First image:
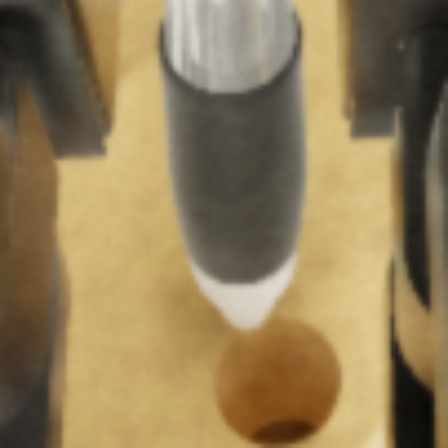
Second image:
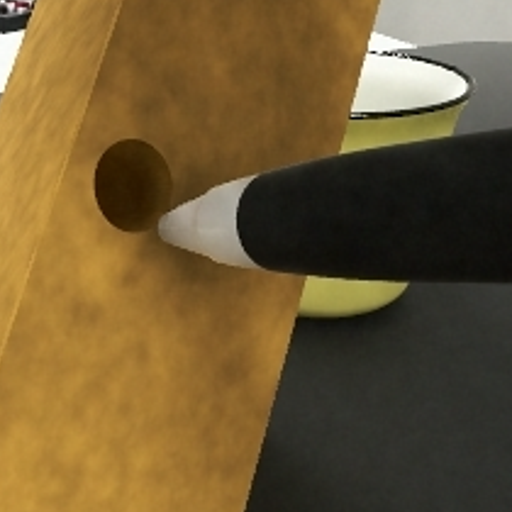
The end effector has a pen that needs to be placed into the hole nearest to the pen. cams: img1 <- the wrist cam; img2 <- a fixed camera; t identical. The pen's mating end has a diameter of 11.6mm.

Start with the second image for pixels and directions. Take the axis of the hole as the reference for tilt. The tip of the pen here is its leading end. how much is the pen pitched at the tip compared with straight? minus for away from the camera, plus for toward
-2°
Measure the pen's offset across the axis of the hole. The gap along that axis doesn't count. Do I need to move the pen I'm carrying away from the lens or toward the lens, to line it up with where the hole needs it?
I need to move it toward the lens.
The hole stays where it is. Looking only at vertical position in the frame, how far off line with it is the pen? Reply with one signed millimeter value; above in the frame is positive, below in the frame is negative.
-6.0 mm
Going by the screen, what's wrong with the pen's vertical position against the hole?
It's low
